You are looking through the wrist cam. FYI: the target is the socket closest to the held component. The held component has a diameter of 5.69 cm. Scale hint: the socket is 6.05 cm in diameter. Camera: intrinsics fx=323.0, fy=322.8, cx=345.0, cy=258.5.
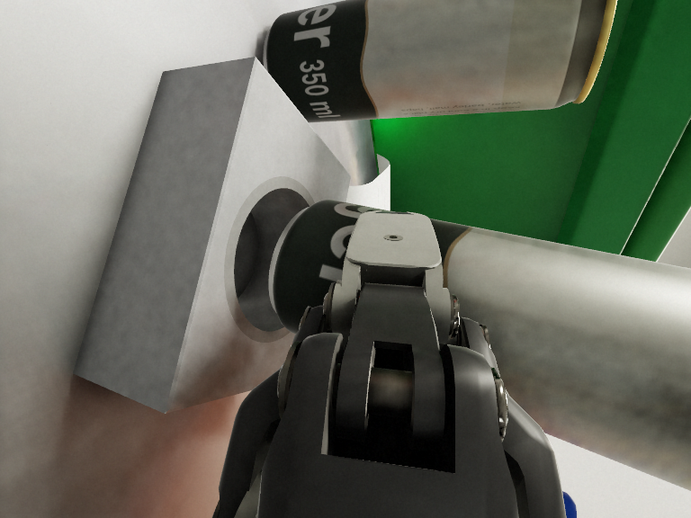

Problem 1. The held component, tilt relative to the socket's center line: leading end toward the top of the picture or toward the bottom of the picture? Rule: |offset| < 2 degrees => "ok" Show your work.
Leading end at (303, 262)
50 mm back along its center line: (417, 296)
If it were straight, that would be at (420, 279)
The difference has a component of 17.0 px toward the bottom of the picture
At about 2.73 px/mm, that's 17.0 / 2.73 = 6.2 mm
Its tail end leans asin(6.2 / 50) = 7° that way, so its leading end points toward the top of the picture
Answer: Up
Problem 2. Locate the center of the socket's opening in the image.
(284, 260)
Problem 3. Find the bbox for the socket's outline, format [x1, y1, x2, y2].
[233, 188, 318, 331]
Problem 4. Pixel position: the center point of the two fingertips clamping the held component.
(390, 282)
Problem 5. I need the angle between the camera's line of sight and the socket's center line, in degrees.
56
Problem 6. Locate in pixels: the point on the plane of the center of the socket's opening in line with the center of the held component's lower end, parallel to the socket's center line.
(288, 260)
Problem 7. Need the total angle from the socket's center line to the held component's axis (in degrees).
7
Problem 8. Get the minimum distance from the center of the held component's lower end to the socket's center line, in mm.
3.0
